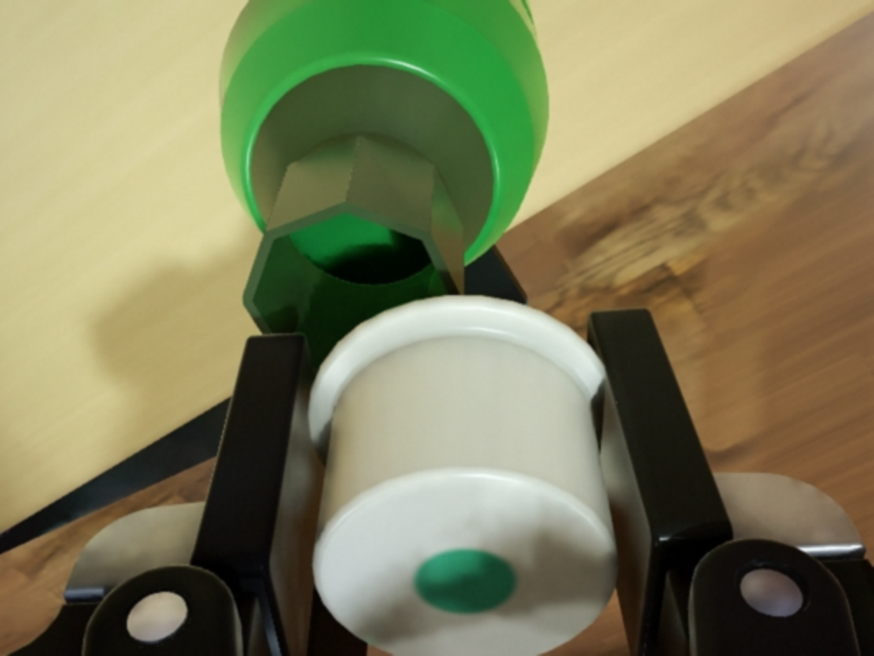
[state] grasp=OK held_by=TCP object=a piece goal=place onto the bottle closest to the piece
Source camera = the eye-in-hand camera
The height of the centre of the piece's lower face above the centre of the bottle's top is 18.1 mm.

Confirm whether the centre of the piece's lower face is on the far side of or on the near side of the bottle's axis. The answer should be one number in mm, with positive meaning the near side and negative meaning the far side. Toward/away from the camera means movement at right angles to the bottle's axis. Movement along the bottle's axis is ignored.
-2.7

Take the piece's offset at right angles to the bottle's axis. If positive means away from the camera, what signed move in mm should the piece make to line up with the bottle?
-2.7 mm

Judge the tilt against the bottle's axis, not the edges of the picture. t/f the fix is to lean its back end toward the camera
true

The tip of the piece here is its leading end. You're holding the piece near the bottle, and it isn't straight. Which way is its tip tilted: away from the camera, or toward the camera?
toward

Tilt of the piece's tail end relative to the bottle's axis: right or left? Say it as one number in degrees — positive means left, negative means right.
-1

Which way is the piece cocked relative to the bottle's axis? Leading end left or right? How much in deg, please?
left, 1°

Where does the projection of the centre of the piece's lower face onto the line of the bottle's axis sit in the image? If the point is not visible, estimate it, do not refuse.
[337, 389]

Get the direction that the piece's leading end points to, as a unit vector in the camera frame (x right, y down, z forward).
[0.02, -0.61, 0.80]

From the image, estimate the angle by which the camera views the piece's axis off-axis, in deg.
43°

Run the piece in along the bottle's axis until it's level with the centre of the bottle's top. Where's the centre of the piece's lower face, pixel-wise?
[462, 328]

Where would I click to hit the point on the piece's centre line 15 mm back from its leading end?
[463, 515]

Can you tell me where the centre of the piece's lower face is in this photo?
[462, 417]

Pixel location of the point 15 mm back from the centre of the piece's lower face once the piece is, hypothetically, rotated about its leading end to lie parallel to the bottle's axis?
[462, 512]

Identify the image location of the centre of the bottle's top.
[352, 302]
